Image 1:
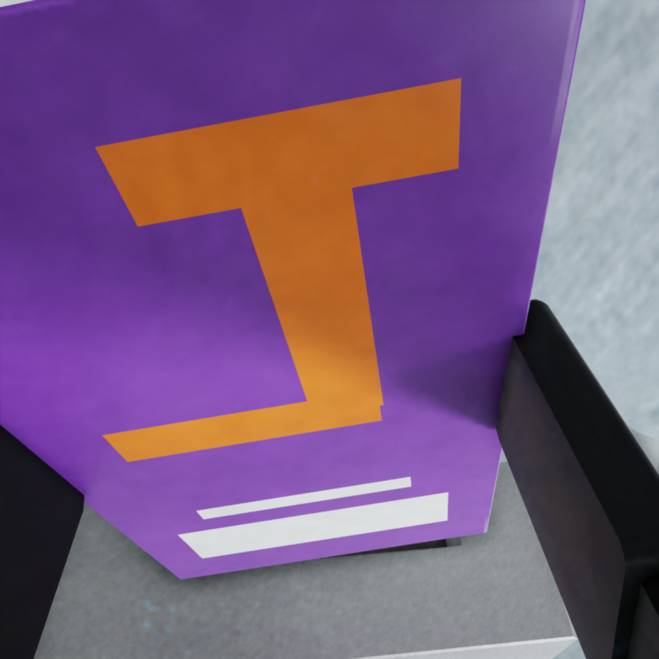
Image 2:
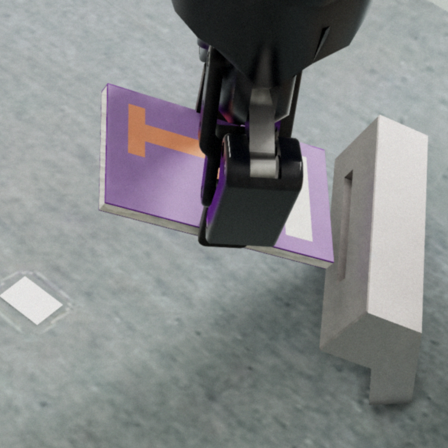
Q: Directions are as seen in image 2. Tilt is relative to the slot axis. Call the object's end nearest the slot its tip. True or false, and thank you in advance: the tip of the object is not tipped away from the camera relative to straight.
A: False

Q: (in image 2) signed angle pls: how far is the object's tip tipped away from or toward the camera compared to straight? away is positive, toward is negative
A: +7°

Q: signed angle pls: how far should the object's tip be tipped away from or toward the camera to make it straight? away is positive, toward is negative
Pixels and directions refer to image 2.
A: -7°

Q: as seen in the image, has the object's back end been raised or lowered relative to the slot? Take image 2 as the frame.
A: it's been lowered.

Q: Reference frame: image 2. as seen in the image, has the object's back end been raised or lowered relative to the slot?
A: it's been lowered.

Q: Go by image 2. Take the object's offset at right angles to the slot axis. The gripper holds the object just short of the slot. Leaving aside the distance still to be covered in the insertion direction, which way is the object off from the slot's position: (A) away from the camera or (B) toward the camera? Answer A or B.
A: B

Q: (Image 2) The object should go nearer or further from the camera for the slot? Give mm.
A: Further, 2.6 mm.

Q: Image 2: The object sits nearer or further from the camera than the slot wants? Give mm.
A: Nearer, 2.6 mm.

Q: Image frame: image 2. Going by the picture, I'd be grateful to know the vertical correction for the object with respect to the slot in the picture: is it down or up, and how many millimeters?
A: Down, 4.3 mm

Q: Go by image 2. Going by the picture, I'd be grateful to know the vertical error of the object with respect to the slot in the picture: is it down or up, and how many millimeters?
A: Up, 4.3 mm

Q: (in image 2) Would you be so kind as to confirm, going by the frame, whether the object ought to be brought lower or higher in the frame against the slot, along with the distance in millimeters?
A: Lower, 4.3 mm
